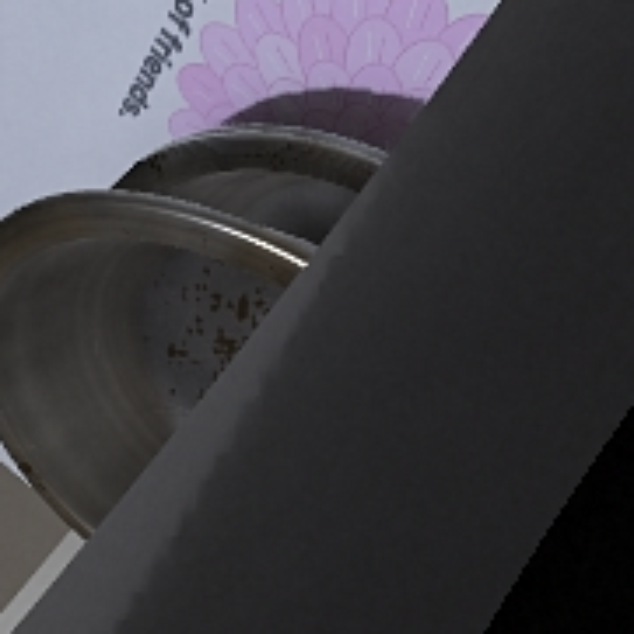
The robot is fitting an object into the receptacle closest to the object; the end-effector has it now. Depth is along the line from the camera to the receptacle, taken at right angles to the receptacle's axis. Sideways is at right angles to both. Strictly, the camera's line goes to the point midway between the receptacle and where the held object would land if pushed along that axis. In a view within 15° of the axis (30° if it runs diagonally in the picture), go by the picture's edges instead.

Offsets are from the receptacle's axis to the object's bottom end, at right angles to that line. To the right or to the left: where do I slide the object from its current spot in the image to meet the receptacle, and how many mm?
To the right, 7.0 mm

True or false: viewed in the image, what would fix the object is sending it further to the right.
True

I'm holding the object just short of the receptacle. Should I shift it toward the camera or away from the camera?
I should shift it away from the camera.

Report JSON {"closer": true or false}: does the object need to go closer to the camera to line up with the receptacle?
{"closer": false}

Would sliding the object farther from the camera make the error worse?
No
